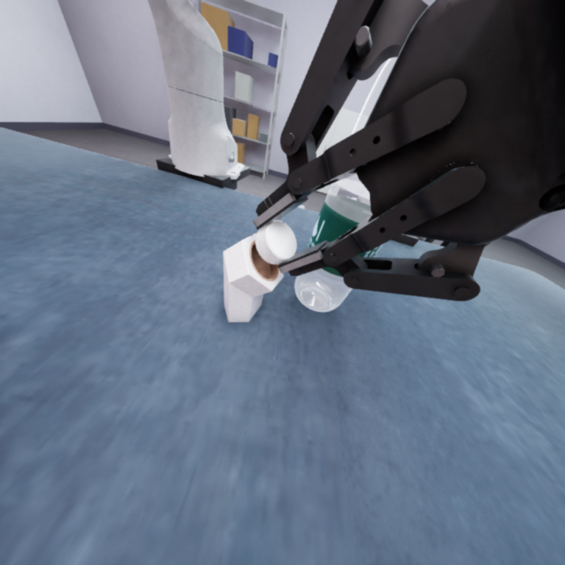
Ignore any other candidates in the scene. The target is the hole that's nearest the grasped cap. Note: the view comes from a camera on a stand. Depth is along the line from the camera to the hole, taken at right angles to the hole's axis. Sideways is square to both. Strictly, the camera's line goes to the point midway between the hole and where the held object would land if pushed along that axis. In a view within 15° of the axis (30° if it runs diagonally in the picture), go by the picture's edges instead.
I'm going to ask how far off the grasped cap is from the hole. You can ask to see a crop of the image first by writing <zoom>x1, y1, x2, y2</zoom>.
<zoom>190, 190, 300, 300</zoom>
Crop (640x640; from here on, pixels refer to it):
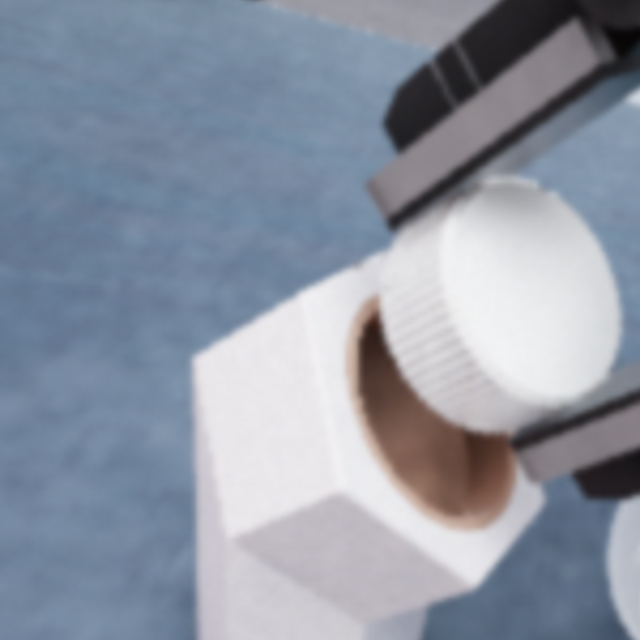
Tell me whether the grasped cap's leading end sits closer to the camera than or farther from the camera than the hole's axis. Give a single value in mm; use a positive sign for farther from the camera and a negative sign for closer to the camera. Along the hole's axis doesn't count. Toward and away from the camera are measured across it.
-0.2
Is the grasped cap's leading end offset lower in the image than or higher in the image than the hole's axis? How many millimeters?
Higher, 8.6 mm
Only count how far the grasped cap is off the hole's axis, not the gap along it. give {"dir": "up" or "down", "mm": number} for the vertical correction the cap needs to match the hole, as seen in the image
{"dir": "down", "mm": 8.6}
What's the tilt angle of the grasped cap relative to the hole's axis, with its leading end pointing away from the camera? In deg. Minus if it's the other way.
+16
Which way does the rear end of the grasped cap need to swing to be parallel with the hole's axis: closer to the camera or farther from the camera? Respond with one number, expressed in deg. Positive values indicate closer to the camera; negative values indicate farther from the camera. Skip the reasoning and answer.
-16
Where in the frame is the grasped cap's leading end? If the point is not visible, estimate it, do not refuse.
(475, 323)
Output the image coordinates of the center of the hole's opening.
(439, 410)
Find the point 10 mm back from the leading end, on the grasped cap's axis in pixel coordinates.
(521, 299)
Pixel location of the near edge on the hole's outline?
(376, 443)
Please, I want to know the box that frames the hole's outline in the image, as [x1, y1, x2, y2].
[356, 303, 509, 518]
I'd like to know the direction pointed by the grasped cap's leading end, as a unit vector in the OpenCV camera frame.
[-0.65, 0.15, 0.74]
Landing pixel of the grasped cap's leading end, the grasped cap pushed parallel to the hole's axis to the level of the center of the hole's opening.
(412, 355)
